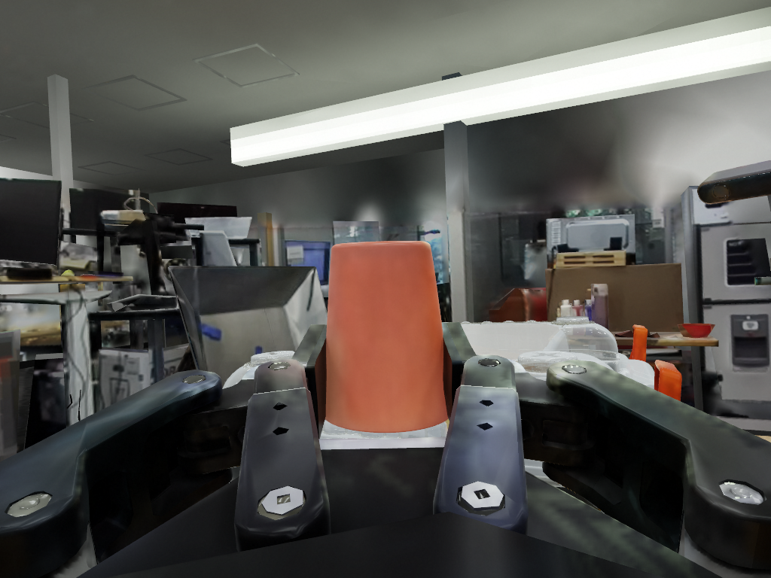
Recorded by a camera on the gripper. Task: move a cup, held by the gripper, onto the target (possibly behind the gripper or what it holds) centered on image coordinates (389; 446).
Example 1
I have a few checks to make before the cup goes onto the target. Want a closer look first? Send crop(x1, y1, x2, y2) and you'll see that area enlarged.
crop(200, 150, 570, 520)
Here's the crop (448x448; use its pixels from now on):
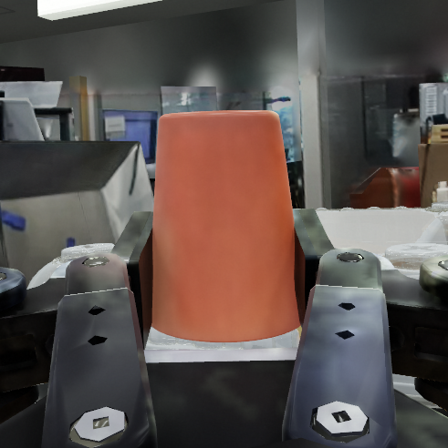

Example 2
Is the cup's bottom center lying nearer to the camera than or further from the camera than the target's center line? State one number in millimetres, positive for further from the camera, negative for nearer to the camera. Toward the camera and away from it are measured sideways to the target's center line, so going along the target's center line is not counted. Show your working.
Bottom at (226, 316), target at (229, 359)
Gap along the axis ≈ 10.2 mm
Pushed straight on, it lands at (228, 356)
Its miss has a component of 3.1 px further from the camera
Scale that way ≈ 1.31 px/mm
Offset = 3.1 / 1.31 = 2.4 mm
Answer: 2.4

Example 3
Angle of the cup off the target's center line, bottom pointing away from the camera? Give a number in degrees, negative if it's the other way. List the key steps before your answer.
If it were straight, the cup would be seen about 75° from end-on
It's seen about 72° from end-on
Its back end leans 75 - 72 = 3° nearer to the camera, so its bottom points further from the camera
Answer: 3
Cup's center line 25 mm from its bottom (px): (222, 220)
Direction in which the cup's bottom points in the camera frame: [0.04, 1.00, 0.07]
